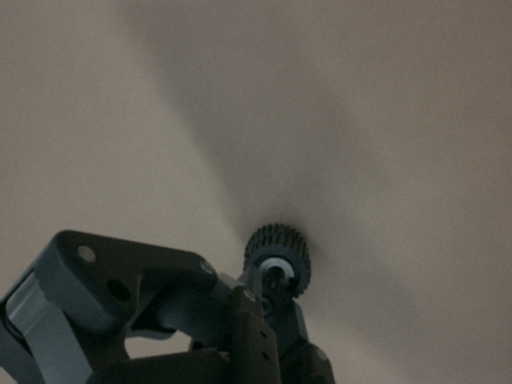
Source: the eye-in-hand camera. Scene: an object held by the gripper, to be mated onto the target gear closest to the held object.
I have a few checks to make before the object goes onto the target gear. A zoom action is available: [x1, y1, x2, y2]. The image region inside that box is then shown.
[180, 220, 340, 380]
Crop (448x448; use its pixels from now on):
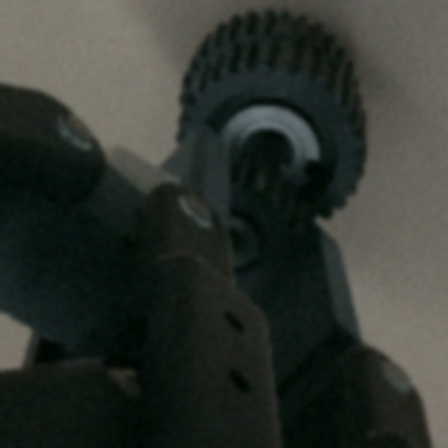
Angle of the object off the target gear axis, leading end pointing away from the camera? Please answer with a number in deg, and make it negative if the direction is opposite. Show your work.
If it were straight, the object would be seen about 33° from end-on
It's seen about 33° from end-on
Its back end leans 33 - 33 = 0°
So: 0
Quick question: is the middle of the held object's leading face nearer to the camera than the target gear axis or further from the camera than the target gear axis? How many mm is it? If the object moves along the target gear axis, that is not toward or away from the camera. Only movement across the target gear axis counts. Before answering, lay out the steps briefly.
Leading end at (240, 209), target gear at (269, 150)
Gap along the axis ≈ 2.8 mm
Pushed straight on, it lands at (242, 200)
Its miss has a component of 54.5 px further from the camera
Scale that way ≈ 5.12 px/mm
Offset = 54.5 / 5.12 = 10.6 mm
So: 10.6 mm further
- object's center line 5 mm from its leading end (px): (235, 225)
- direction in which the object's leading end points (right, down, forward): [0.18, -0.28, 0.94]
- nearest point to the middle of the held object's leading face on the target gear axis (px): (267, 159)
